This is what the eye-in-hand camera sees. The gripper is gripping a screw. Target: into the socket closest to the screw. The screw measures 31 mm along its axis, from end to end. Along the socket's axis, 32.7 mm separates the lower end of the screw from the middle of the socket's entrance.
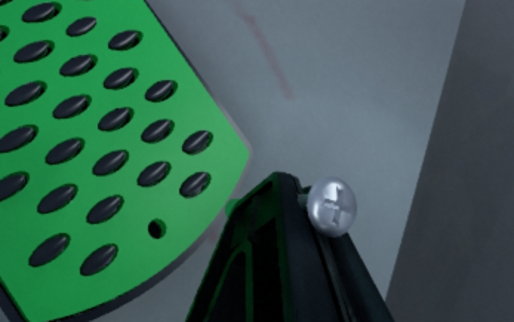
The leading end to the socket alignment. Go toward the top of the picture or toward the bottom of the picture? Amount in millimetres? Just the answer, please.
3.0 mm up

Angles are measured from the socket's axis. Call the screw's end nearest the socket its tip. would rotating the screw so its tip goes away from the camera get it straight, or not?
no

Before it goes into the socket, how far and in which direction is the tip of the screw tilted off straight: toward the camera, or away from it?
3.7° away from the camera
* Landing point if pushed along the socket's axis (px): (168, 238)
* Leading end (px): (234, 209)
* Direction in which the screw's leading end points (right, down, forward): [-0.46, 0.24, 0.85]
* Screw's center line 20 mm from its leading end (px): (294, 207)

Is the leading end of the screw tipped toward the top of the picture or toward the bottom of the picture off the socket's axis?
Up

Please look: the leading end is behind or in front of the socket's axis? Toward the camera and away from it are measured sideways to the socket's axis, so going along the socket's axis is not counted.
Behind

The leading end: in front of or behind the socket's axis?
Behind
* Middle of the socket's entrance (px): (157, 228)
